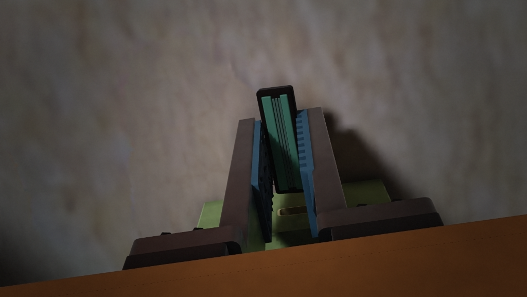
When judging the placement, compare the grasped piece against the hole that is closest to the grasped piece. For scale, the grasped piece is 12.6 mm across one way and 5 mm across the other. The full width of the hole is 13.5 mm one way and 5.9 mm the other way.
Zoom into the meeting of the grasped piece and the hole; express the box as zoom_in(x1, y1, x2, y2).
zoom_in(220, 60, 390, 230)
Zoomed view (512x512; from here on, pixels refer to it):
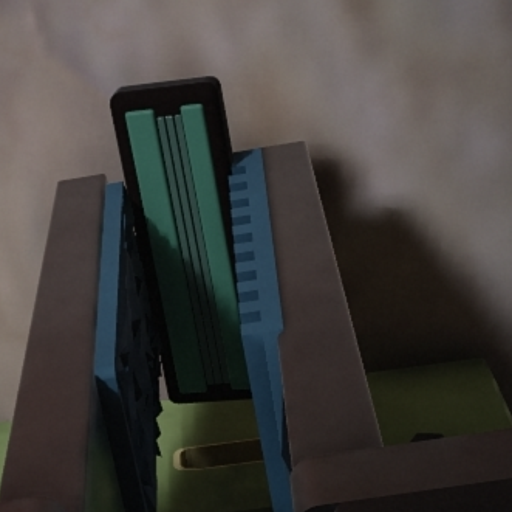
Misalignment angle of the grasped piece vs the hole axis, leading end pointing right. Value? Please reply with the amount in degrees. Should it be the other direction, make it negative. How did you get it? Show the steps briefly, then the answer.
Leading end at (221, 395)
30 mm back along its center line: (178, 166)
If it were straight, that would be at (185, 159)
The difference has a component of 7.7 px left
At about 8.68 px/mm, that's 7.7 / 8.68 = 0.9 mm
Its back end leans asin(0.9 / 30) = 2° that way, so its leading end points right
Final answer: 2
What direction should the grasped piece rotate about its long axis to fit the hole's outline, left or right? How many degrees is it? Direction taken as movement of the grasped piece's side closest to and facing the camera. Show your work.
Across its leading end, its midline runs from (171, 399) to (272, 392)
Matched to the hole, that would run from (170, 403) to (272, 387)
So it's rolled about 11° left
Final answer: 11 deg right
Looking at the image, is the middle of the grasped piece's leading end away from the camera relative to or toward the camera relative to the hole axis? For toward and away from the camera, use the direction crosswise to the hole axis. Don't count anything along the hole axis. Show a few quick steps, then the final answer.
Leading end at (221, 395), hole at (234, 453)
Gap along the axis ≈ 7.0 mm
Pushed straight in, it lands at (229, 447)
Its miss has a component of 6.4 px away from the camera
Scale that way ≈ 3.57 px/mm
Offset = 6.4 / 3.57 = 1.8 mm
Final answer: away
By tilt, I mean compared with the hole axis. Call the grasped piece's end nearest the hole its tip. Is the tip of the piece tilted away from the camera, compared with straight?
Yes
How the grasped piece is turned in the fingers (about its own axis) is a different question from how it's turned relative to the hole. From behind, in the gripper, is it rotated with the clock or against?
with
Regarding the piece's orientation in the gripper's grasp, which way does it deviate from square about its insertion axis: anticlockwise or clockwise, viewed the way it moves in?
Clockwise
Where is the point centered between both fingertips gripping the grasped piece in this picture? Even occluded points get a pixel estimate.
(196, 251)
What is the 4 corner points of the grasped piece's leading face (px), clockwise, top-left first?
(174, 389), (274, 383), (269, 401), (167, 408)
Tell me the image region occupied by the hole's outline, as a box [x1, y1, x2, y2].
[179, 436, 289, 468]
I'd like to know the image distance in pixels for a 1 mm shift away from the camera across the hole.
3.6
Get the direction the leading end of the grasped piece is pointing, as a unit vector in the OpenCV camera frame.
[0.18, 0.90, 0.39]
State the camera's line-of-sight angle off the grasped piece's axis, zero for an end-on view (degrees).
62
